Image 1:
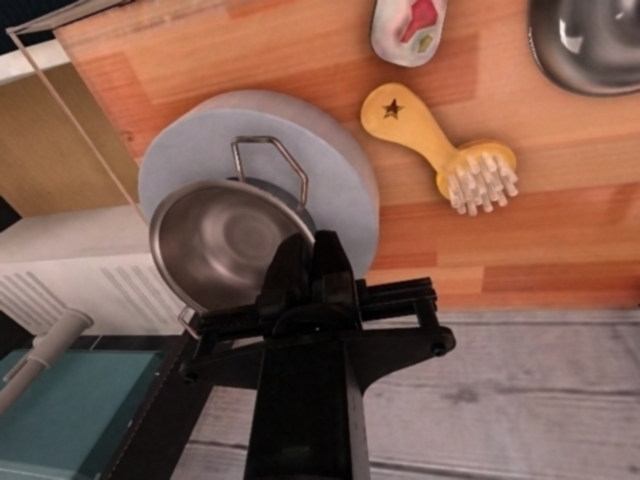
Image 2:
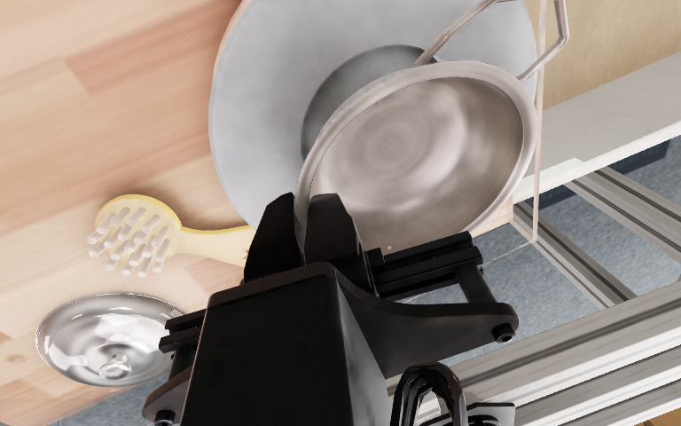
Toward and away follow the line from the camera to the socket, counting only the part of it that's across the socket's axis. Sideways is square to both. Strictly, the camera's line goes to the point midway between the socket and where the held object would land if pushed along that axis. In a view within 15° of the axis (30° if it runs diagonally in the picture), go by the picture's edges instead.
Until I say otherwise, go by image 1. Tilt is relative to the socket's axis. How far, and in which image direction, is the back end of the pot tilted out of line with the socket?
5° to the left
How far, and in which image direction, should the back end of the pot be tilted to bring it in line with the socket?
5° to the right
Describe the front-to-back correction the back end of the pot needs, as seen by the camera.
Leaning away from the camera
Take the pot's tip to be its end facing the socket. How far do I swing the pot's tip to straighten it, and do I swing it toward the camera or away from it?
8°, toward the camera
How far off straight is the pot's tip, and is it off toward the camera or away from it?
8°, away from the camera
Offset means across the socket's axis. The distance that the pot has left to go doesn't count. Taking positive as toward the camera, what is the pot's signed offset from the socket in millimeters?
+1 mm
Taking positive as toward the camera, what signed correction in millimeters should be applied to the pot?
-1 mm
